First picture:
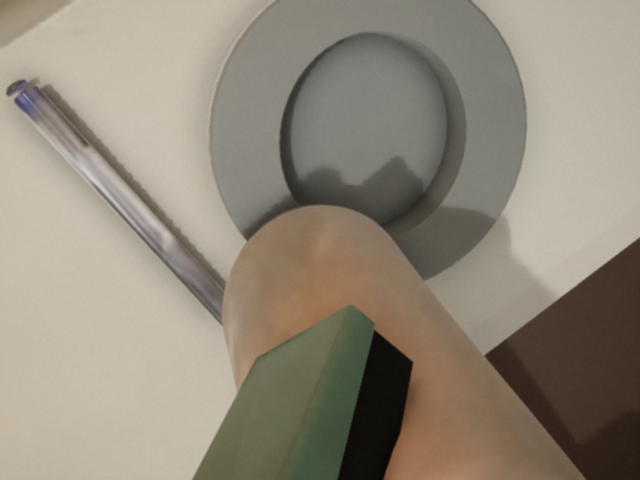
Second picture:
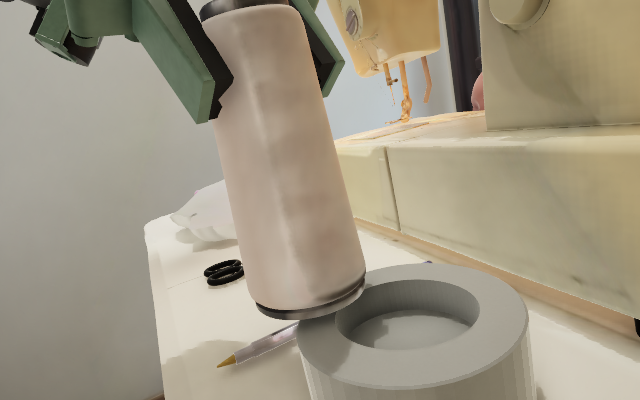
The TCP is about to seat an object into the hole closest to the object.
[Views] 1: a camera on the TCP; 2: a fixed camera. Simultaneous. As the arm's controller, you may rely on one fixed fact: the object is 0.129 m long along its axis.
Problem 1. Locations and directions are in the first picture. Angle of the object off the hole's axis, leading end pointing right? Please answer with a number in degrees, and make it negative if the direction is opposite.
0
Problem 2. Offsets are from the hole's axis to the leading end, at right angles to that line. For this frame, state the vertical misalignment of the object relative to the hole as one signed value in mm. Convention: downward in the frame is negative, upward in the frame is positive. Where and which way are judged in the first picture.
-43.1 mm
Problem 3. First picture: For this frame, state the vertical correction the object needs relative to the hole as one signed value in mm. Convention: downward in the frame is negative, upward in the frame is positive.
+43.1 mm
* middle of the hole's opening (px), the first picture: (374, 140)
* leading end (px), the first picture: (312, 295)
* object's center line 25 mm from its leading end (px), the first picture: (329, 329)
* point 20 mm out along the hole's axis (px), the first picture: (395, 150)
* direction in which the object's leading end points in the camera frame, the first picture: [-0.18, -0.26, 0.95]
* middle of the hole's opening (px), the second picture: (404, 309)
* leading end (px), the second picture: (310, 292)
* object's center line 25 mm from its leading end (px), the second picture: (299, 243)
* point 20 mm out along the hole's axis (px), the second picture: (396, 264)
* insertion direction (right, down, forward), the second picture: [0.21, 0.95, 0.22]
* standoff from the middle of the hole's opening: 2.8 mm
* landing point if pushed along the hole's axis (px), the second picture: (311, 297)
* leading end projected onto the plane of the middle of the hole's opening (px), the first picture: (311, 292)
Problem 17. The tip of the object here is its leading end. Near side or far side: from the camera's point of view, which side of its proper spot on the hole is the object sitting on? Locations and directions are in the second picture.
Far side
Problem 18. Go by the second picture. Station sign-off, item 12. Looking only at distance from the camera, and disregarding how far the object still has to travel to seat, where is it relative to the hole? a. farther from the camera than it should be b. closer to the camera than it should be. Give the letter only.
a
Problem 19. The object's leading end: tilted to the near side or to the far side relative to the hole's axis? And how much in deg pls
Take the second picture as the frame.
0 degrees
